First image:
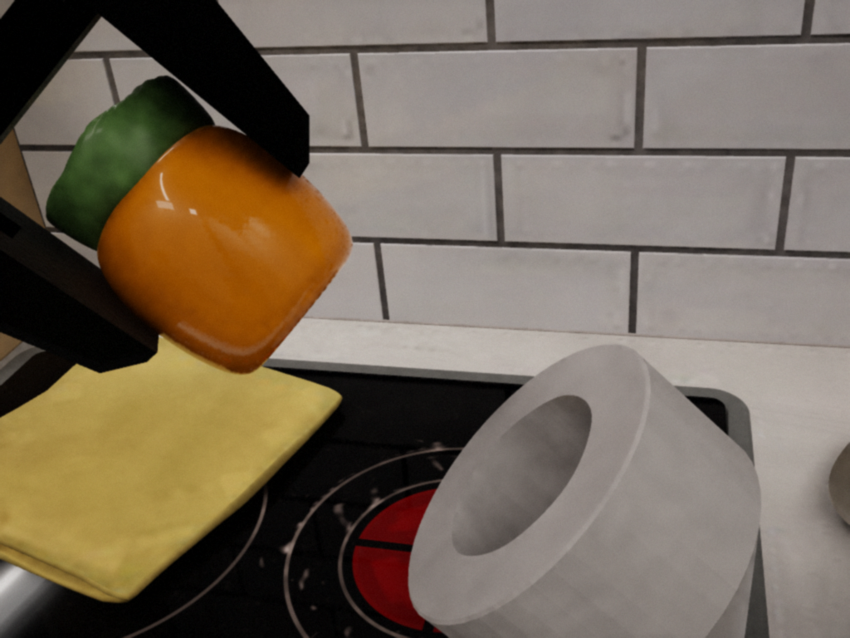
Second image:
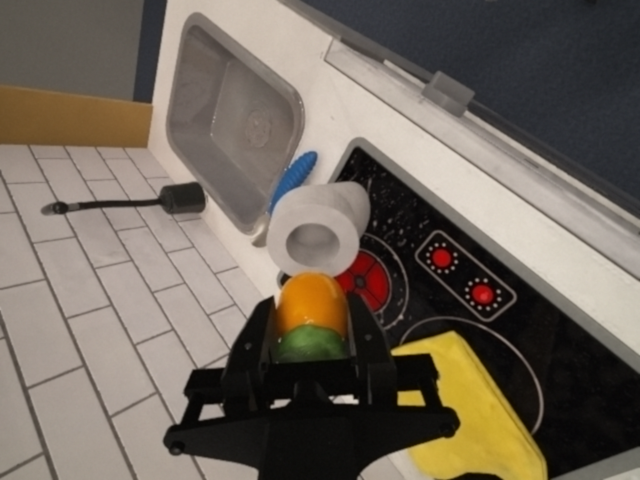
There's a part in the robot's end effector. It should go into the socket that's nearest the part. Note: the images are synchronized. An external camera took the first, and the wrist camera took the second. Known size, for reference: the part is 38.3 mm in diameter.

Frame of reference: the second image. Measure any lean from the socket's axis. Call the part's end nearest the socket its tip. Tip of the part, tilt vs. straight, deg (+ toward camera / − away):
8°
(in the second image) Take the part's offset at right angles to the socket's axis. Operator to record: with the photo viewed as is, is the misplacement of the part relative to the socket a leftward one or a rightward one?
Rightward
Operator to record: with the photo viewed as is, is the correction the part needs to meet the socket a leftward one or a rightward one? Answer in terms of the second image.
Leftward
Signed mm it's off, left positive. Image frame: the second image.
-0.7 mm
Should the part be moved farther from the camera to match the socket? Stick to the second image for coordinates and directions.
Yes
